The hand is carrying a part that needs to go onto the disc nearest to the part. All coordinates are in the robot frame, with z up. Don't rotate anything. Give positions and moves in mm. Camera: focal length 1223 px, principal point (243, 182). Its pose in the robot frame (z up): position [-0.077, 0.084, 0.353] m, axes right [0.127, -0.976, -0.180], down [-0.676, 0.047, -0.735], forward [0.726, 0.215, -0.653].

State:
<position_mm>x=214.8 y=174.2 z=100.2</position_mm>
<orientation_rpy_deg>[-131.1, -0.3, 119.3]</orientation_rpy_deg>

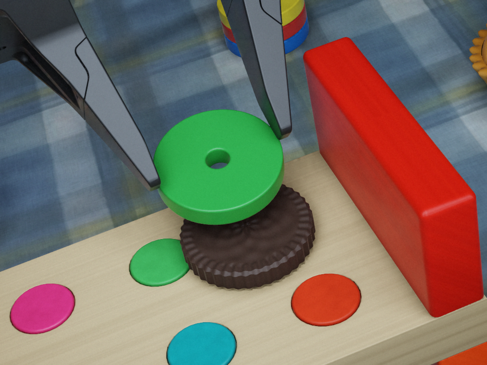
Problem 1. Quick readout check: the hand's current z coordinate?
100.2 mm

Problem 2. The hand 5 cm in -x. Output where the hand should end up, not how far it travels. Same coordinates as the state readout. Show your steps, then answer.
Now at x=214.8 y=174.2 z=100.2
Move by x=-50.0 y=0.0 z=0.0
x: 214.8 - 50.0 = 164.8
y: 174.2 + 0.0 = 174.2
z: 100.2 + 0.0 = 100.2
Final answer: x=164.8 y=174.2 z=100.2

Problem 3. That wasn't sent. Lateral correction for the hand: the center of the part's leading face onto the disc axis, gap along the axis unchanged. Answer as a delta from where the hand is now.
x=-7.9 y=-6.5 z=0.0
